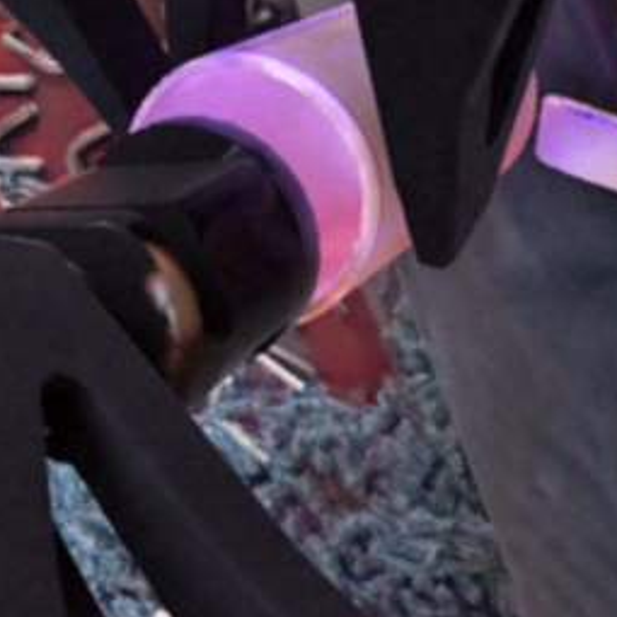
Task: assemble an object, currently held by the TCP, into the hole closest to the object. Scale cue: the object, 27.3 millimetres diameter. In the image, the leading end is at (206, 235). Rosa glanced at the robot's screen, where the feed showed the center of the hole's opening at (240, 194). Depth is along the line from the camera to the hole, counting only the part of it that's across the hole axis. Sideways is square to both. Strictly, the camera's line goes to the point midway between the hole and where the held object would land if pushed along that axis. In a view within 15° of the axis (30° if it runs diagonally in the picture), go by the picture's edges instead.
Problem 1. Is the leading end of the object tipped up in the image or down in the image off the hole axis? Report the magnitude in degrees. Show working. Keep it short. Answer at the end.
Leading end at (206, 235)
20 mm back along its center line: (113, 293)
If it were straight, that would be at (109, 290)
The difference has a component of 4.2 px down in the image
At about 10.21 px/mm, that's 4.2 / 10.21 = 0.4 mm
Its tail end leans asin(0.4 / 20) = 1° that way, so its leading end points up in the image
So: 1° up
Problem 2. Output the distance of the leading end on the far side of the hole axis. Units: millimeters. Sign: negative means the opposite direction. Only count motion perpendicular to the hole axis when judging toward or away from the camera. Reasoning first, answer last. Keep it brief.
Leading end at (206, 235), hole at (240, 194)
Gap along the axis ≈ 3.7 mm
Pushed straight in, it lands at (222, 226)
Its miss has a component of 31.7 px away from the camera
Scale that way ≈ 7.75 px/mm
Offset = 31.7 / 7.75 = 4.1 mm
So: 4.1
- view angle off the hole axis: 31°
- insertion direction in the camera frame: [0.58, -0.26, 0.78]
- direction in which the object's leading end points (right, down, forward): [0.56, -0.27, 0.79]
